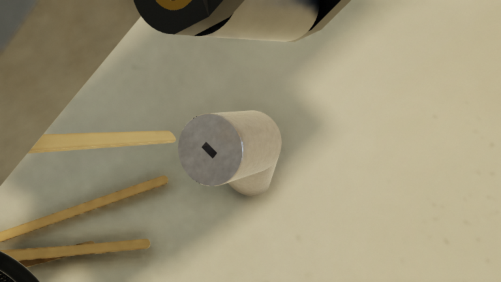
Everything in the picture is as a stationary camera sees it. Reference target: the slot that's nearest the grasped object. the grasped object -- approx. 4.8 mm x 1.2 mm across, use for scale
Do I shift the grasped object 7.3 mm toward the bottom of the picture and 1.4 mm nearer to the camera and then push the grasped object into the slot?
No. Swing the grasped object's tail end 4 degrees further from the camera, pivoting on its leading end. Twist it 8 degrees anticlockwise, as seen from its tail end. Then make that move, and slide it straight in.
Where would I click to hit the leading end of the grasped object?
(173, 136)
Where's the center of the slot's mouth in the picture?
(209, 150)
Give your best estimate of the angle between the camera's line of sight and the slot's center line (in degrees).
28 degrees
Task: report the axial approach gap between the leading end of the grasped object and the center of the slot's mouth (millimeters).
23.1 mm
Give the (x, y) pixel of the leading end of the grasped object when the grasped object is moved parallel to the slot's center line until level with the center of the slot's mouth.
(203, 132)
